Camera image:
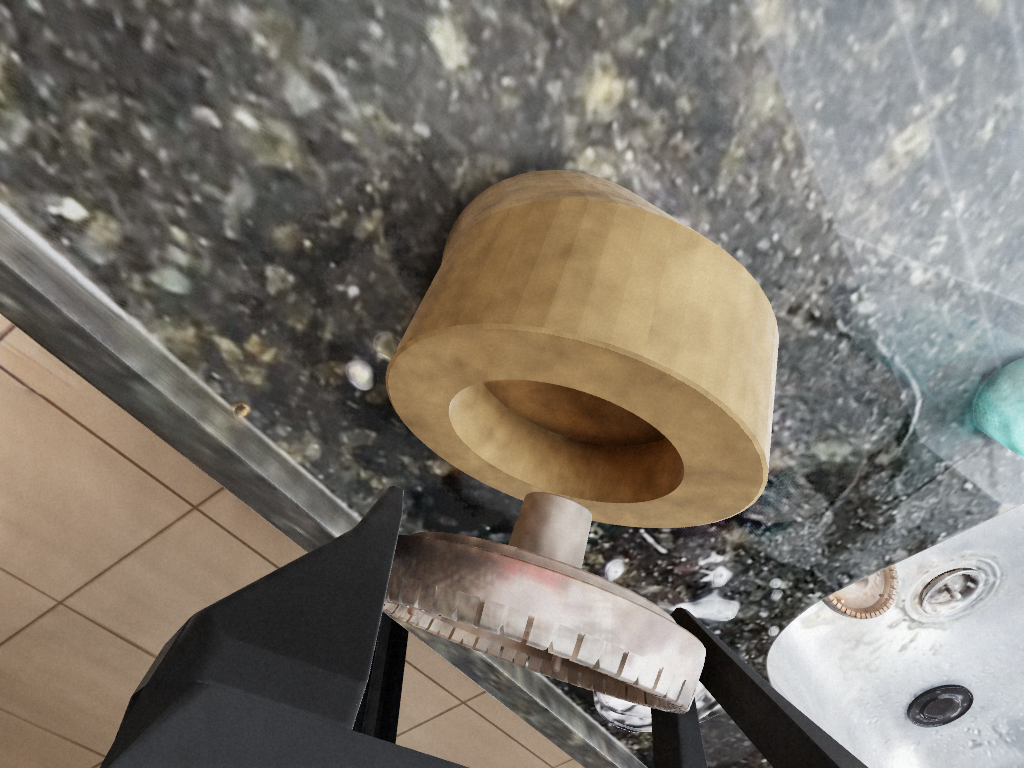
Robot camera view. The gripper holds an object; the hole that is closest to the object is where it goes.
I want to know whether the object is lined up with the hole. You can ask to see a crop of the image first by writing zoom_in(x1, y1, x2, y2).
zoom_in(380, 130, 950, 700)
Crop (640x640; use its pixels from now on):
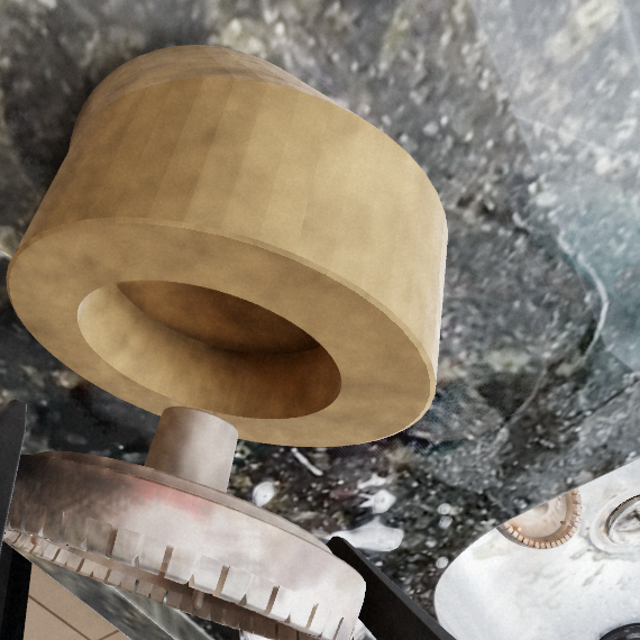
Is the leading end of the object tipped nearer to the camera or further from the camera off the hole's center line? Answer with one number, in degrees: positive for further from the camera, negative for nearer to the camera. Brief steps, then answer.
Leading end at (200, 422)
30 mm back along its center line: (164, 549)
If it were straight, that would be at (164, 549)
The difference has a component of 0.4 px further from the camera
At about 0.7 px/mm, that's 0.4 / 0.7 = 0.6 mm
Its rear end leans asin(0.6 / 30) = 1° that way, so its leading end points nearer to the camera
Answer: -1
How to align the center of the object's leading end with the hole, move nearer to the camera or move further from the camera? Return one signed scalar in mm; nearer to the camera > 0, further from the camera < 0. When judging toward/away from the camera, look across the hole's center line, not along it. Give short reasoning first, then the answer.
Leading end at (200, 422), hole at (202, 359)
Gap along the axis ≈ 20.6 mm
Pushed straight in, it lands at (221, 349)
Its miss has a component of 14.6 px nearer to the camera
Scale that way ≈ 1.63 px/mm
Offset = 14.6 / 1.63 = 9.0 mm
Answer: -9.0
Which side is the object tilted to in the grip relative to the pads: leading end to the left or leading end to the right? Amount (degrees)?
1 degree right
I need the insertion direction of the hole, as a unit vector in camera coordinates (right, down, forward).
[0.31, -0.81, 0.50]
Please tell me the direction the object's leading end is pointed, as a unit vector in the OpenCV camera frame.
[0.30, -0.82, 0.48]
